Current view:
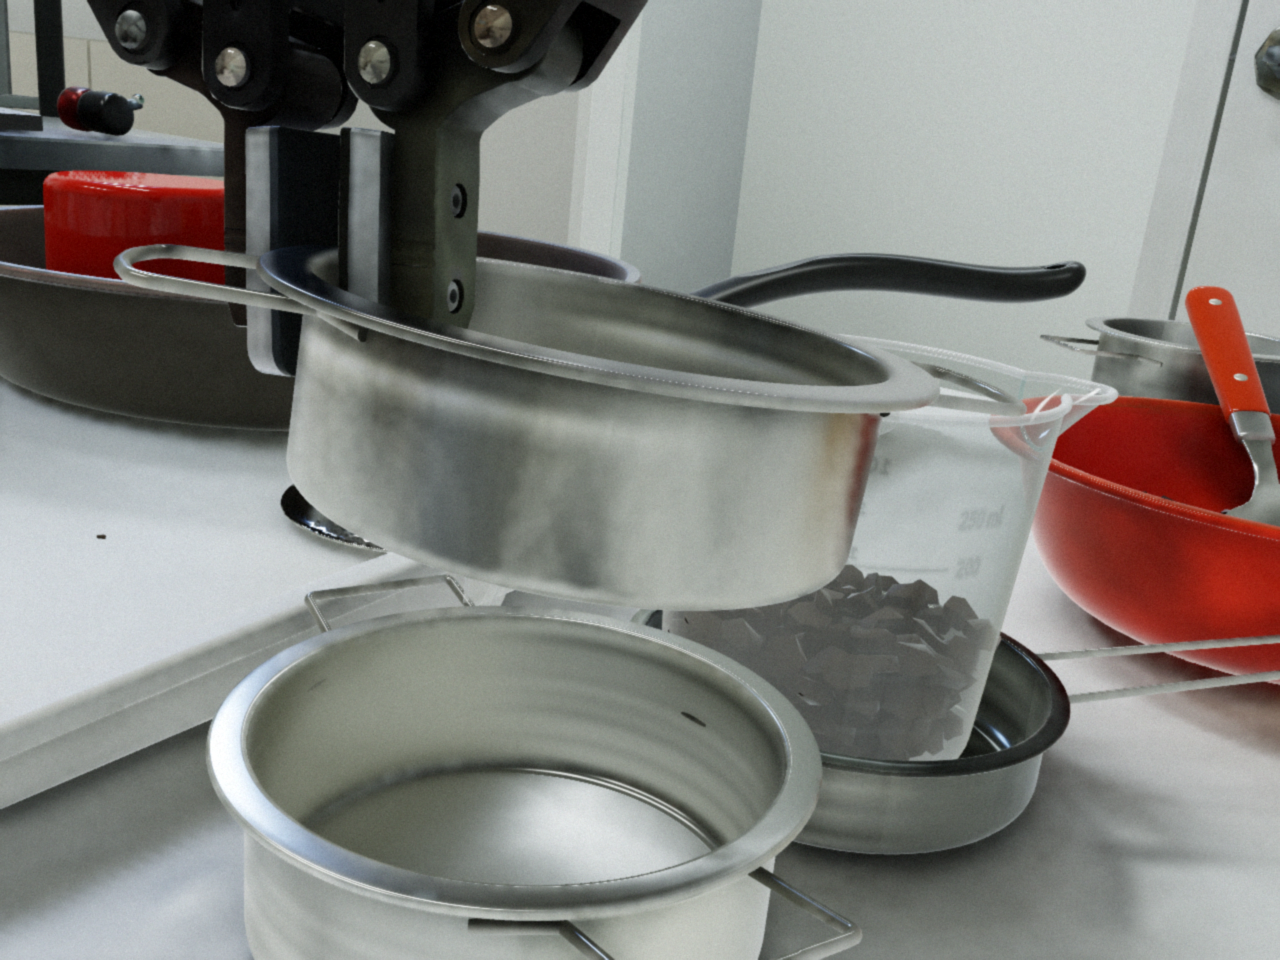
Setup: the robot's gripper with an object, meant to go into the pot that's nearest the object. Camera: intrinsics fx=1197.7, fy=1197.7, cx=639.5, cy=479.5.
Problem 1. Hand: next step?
Swing the object's rear end 5.4 degrees left, pivoting on its bottom. Move the object 4.8 mm left and 2.9 mm away from the camera. Then slide it straight in.
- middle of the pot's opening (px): (523, 721)
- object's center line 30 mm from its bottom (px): (606, 312)
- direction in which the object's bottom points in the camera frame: [-0.19, 0.95, 0.26]
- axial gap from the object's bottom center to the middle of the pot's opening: 38.9 mm
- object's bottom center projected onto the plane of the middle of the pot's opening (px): (552, 731)
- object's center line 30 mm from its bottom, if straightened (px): (587, 310)
